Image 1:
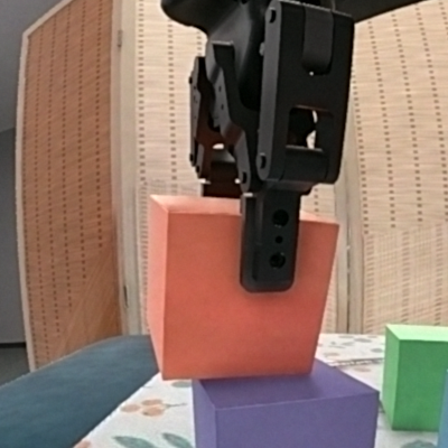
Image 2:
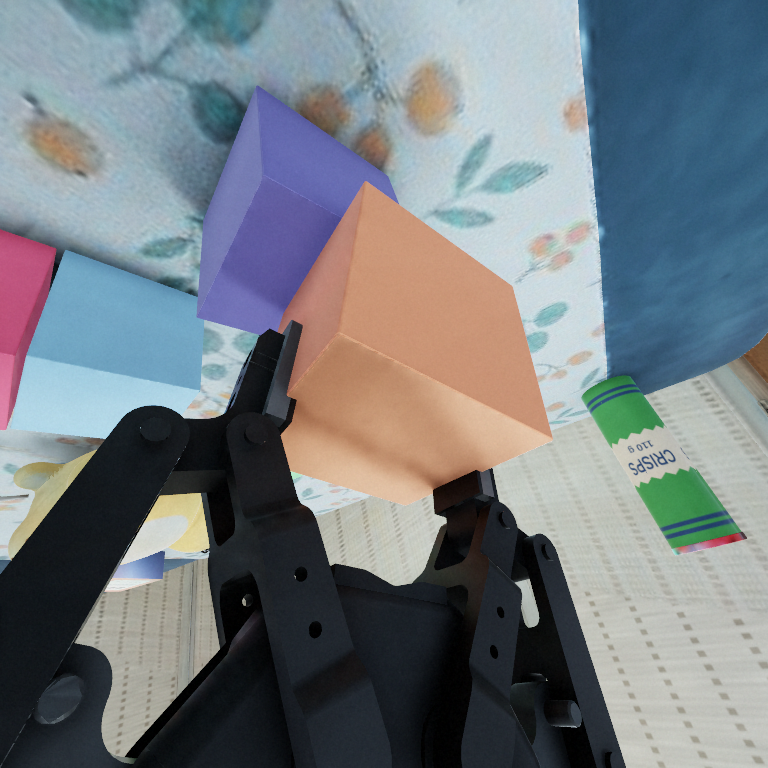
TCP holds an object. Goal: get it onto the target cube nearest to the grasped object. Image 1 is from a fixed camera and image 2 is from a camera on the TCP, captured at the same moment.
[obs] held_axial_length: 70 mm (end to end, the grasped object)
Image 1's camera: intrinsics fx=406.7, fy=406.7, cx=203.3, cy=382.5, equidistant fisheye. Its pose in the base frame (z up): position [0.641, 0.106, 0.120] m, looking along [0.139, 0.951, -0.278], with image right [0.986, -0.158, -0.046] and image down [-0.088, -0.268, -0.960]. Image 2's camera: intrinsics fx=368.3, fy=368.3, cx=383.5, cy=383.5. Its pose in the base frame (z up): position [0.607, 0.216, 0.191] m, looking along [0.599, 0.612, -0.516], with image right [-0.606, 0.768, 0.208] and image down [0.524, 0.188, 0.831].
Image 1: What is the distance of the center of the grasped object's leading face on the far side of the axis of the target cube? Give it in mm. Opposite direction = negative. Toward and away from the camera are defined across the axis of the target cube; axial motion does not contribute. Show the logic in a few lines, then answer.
Image 1: leading end at [221, 343], target cube at [275, 376]
Image 2: leading end at [391, 300], target cube at [309, 290]
Let g be the gap along the axis, d the offset away from image 1's camera, and s the offset to the right in image 1
s ≈ -26.1 mm
In image 1 it looks 17.0 mm out along the axis: 0.96 g + 0.27 d + 0.02 s = 17.0
In image 2 it looks 33.2 mm across the axis (right is positive): 0.65 d - 0.76 s = 33.2
Solving: g = 12.5 mm, d = 20.6 mm
=> 20.6

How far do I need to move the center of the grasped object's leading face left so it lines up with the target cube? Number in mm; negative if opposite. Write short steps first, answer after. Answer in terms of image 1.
Leading end at [221, 343], target cube at [275, 376]
Gap along the axis ≈ 12.5 mm
Pushed straight on, it lands at [222, 366]
Its miss has a component of 52.9 px left
Scale that way ≈ 2.02 px/mm
Offset = 52.9 / 2.02 = 26.2 mm
=> -26.2

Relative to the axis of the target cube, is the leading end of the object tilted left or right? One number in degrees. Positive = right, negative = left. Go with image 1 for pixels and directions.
-8

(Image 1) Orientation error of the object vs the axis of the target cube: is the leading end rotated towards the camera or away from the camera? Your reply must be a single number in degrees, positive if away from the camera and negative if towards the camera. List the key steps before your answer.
If it were straight, the object would be seen about 79° from end-on
It's seen about 65° from end-on
Its back end leans 79 - 65 = 14° towards the camera, so its leading end points away from the camera
=> 14

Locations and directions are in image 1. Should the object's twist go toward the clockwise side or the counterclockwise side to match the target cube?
clockwise

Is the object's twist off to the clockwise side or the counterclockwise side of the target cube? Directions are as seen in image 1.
counterclockwise
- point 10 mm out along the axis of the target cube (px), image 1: [275, 355]
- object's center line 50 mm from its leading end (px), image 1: [230, 247]
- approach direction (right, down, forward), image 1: [0.05, 0.96, 0.28]
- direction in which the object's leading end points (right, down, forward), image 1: [-0.07, 0.86, 0.51]
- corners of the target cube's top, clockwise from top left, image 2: [264, 173], [423, 262], [336, 357], [195, 318]
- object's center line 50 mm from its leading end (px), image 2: [386, 395]
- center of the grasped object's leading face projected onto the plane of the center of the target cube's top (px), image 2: [385, 280]
